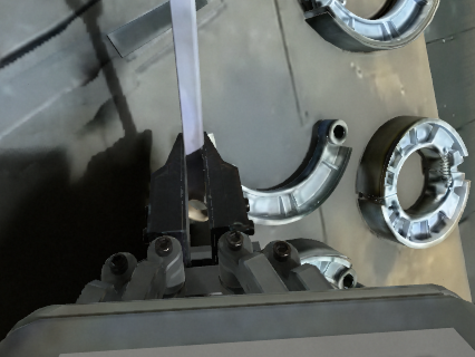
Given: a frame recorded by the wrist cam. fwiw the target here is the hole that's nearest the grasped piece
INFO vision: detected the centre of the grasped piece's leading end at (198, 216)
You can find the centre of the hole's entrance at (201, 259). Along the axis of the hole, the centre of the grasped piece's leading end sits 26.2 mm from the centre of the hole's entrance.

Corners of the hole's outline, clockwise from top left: (182, 254), (220, 250), (222, 264), (182, 268)
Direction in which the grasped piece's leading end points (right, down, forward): [0.05, 0.84, 0.54]
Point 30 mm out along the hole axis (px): (198, 212)
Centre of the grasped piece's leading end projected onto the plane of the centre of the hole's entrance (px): (201, 256)
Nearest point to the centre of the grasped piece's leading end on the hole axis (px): (198, 219)
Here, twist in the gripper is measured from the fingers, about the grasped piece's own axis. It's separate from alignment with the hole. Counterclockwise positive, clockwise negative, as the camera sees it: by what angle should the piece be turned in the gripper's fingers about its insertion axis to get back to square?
17.5°
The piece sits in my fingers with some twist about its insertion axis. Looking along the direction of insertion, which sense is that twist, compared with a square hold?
Clockwise
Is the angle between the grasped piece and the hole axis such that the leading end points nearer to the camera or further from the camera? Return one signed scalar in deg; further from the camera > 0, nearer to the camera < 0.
9.2
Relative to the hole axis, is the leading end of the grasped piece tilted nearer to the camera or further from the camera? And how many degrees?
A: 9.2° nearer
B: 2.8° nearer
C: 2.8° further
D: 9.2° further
D
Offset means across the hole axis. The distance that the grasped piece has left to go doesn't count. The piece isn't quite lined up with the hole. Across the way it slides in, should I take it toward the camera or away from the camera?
toward
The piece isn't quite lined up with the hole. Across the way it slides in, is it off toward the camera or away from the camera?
away
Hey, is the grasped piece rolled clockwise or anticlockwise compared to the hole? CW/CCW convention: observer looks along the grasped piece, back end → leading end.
Clockwise
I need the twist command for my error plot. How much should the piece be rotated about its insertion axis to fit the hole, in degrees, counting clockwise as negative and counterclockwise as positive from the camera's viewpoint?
17.8°
